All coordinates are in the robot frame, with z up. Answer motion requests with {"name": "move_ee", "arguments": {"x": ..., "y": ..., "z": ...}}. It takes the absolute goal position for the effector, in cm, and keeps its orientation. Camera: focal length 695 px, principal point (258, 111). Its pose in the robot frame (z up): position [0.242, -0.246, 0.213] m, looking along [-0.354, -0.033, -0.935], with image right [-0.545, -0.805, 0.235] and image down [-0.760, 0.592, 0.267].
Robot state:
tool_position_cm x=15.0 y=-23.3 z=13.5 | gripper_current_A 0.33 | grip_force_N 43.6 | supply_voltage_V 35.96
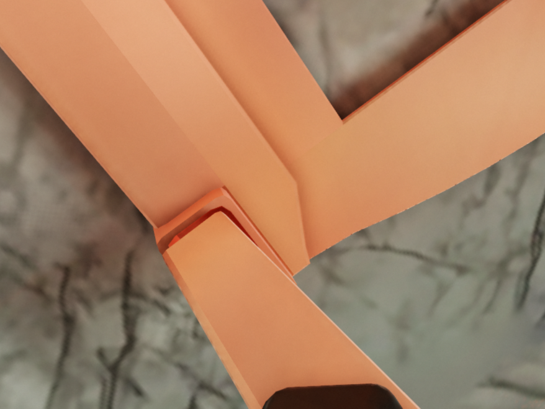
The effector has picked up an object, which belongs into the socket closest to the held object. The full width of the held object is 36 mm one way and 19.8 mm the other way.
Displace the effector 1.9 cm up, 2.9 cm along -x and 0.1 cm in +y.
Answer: {"name": "move_ee", "arguments": {"x": 12.1, "y": -23.2, "z": 15.4}}
